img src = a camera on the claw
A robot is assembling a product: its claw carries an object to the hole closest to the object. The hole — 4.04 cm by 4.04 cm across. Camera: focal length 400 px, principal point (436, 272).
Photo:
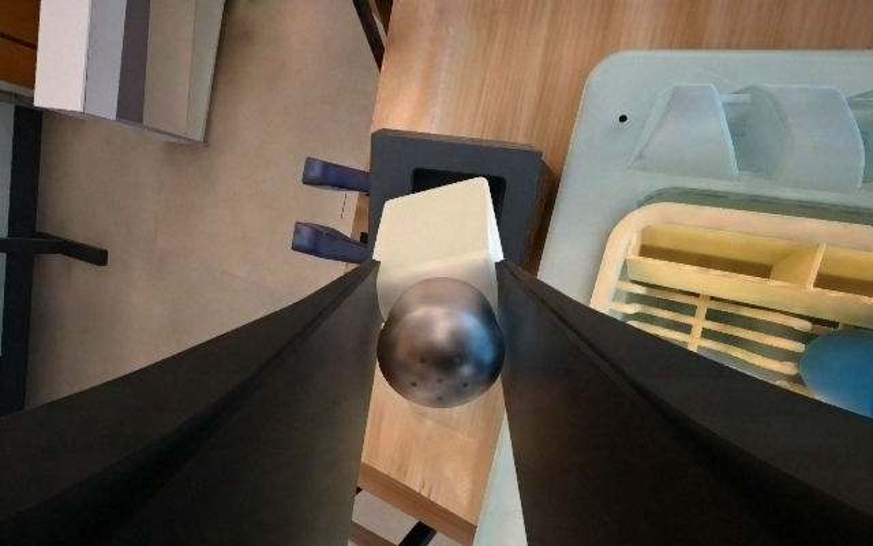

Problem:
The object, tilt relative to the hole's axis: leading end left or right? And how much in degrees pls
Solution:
right, 0.4°
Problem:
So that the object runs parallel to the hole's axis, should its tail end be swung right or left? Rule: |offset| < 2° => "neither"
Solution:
neither
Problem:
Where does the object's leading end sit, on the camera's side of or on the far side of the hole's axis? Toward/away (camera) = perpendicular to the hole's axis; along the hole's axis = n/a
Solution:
camera's side
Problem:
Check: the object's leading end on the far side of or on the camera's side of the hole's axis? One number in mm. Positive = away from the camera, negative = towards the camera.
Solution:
-3.6
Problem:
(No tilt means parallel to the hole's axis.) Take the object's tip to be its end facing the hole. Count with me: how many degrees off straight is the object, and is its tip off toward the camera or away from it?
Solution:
1.9 degrees, toward the camera.
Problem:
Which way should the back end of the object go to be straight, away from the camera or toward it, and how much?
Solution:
Toward the camera, 1.9 degrees.
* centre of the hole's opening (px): (453, 219)
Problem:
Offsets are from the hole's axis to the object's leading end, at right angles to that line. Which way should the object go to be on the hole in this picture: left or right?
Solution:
right
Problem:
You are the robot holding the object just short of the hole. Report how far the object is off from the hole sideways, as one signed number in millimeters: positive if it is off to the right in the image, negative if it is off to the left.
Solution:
-2.9 mm
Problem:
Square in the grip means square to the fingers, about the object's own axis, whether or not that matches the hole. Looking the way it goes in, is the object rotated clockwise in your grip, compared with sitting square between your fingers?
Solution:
No
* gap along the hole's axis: 34.2 mm
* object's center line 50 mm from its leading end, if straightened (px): (445, 302)
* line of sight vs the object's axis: 20.4°
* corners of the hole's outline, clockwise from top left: (411, 167), (507, 177), (492, 266), (404, 257)
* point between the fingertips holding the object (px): (434, 272)
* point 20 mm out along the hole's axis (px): (454, 233)
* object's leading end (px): (446, 236)
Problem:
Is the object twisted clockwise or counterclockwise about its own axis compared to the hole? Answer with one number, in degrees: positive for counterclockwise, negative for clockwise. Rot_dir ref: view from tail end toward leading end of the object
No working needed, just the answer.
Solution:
20.5
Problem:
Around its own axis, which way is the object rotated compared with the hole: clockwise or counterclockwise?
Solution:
counterclockwise
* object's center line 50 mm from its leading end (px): (444, 308)
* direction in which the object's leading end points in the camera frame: [0.04, -0.43, 0.90]
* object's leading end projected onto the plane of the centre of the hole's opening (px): (447, 211)
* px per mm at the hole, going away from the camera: 2.2
